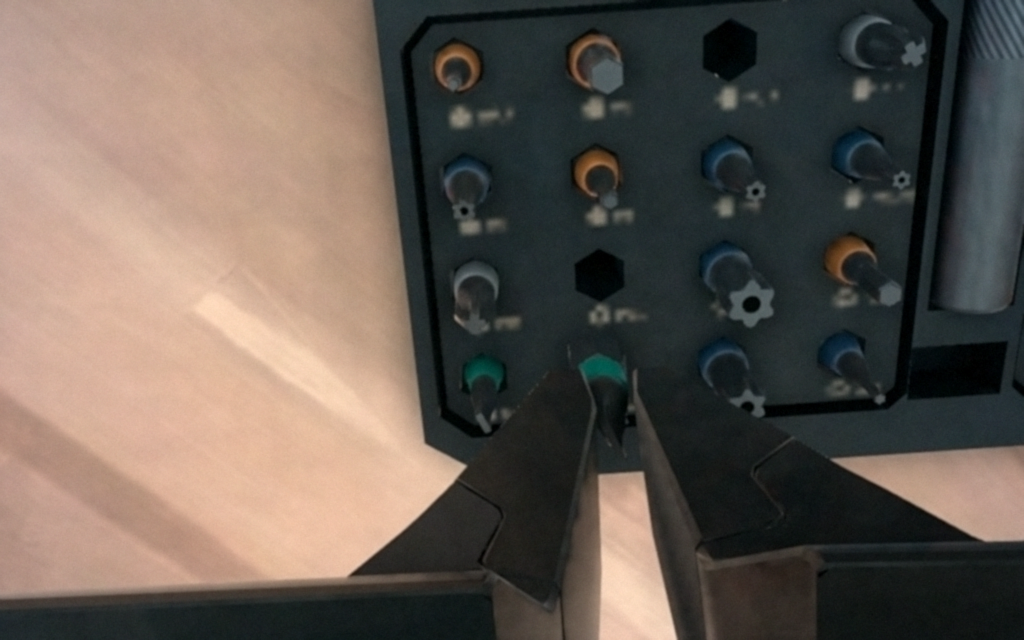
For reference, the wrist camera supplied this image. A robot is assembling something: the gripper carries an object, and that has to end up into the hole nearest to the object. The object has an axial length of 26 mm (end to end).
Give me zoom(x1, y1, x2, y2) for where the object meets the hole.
zoom(380, 240, 670, 530)
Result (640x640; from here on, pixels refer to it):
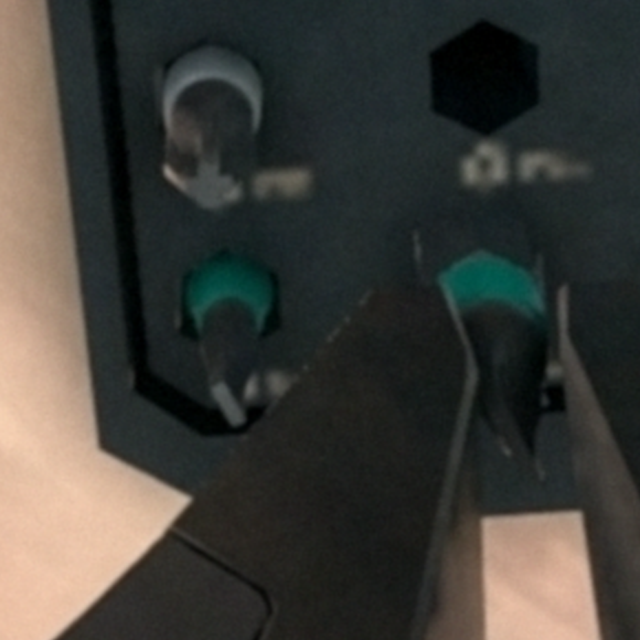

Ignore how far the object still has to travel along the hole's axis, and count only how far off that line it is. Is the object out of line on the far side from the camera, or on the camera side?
On the far side from the camera, 5.2 mm.

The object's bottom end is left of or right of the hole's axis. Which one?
Left

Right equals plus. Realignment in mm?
3.9 mm

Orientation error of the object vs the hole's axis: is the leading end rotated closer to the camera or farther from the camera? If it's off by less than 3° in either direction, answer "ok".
Farther

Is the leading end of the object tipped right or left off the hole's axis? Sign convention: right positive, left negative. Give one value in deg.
0

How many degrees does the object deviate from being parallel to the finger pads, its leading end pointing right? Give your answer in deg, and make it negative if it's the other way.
-1

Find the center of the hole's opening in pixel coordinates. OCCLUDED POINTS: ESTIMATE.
(484, 78)

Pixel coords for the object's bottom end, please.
(468, 249)

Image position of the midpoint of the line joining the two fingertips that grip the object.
(493, 400)

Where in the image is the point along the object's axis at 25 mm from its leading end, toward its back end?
(512, 435)

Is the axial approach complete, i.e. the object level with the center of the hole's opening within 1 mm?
No

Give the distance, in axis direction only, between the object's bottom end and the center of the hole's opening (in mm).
13.4 mm

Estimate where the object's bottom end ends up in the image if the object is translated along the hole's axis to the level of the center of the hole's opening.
(447, 164)
